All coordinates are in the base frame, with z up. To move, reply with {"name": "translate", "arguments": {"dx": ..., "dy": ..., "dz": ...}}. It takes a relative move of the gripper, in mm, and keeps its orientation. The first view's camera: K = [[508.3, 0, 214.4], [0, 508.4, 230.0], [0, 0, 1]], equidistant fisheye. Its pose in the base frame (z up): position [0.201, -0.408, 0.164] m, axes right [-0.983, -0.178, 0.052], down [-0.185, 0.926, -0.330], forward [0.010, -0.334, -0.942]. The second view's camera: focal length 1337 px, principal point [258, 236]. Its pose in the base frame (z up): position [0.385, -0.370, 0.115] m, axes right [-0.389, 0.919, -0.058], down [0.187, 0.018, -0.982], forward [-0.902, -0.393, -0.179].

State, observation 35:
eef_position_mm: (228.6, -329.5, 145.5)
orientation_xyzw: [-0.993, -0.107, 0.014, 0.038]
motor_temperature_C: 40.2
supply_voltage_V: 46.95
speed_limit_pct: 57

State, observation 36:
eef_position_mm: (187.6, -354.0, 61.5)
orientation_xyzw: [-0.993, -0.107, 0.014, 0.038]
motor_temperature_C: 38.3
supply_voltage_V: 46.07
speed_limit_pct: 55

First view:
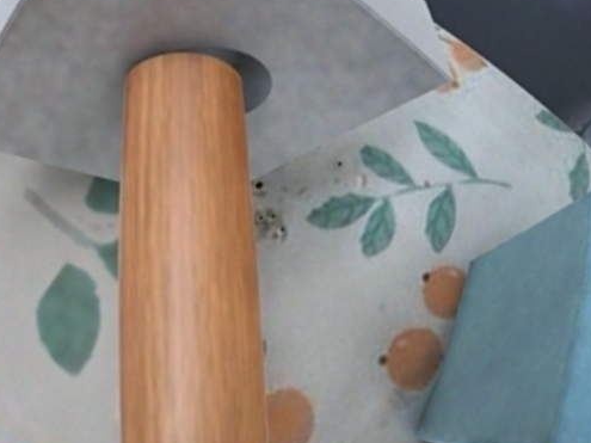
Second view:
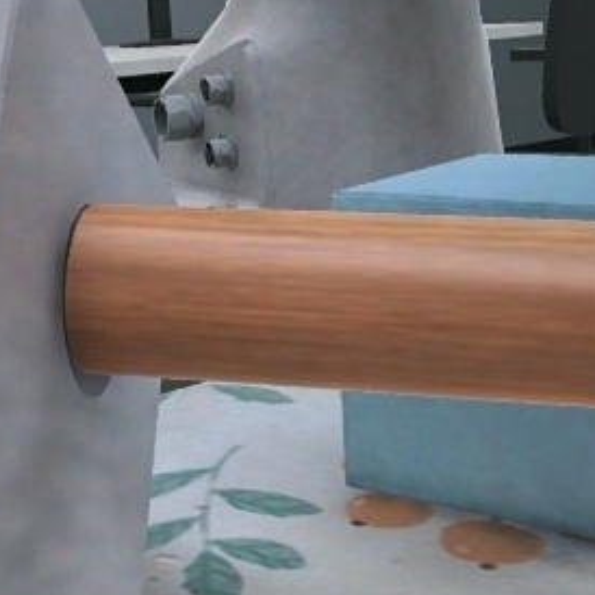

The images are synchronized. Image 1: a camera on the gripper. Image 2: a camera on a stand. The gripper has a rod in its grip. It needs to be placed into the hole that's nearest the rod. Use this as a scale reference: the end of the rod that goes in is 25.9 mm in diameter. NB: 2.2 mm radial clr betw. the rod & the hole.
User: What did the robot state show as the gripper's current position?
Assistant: (187.6, -354.0, 61.5)

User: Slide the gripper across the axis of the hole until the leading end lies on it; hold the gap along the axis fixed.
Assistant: {"name": "translate", "arguments": {"dx": -4.7, "dy": -1.1, "dz": -3.1}}

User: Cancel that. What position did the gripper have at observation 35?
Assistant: (228.6, -329.5, 145.5)
